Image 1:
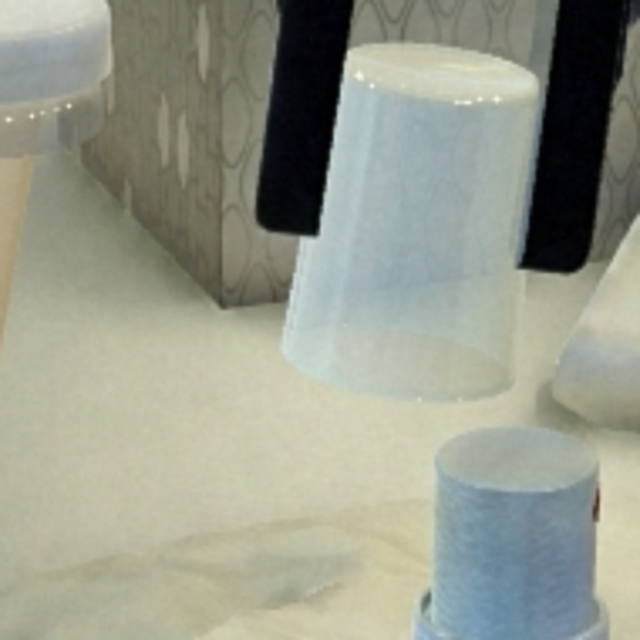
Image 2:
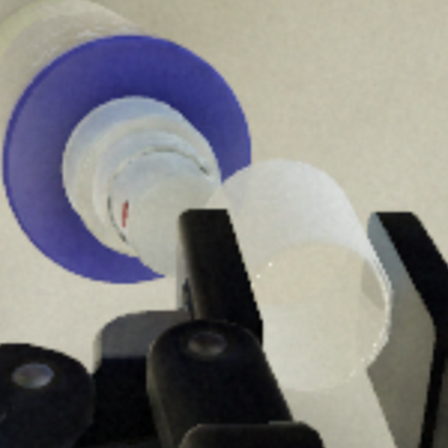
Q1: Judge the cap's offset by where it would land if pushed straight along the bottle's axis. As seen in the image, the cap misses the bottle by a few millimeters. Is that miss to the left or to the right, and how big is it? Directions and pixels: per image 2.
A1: To the right, 12.7 mm
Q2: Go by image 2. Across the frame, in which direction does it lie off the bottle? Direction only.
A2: right
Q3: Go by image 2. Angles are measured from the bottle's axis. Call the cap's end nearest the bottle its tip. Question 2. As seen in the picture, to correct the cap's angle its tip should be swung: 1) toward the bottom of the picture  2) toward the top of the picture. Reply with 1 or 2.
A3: 1
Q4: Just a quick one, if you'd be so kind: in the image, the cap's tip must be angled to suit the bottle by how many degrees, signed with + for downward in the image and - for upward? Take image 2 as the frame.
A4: +5°
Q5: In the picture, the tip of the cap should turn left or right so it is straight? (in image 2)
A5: left
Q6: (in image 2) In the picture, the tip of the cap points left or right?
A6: right
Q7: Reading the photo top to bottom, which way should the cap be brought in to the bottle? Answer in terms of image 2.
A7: Toward the bottom
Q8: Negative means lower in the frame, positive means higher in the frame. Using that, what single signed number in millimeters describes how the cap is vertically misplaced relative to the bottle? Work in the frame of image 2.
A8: +0.8 mm
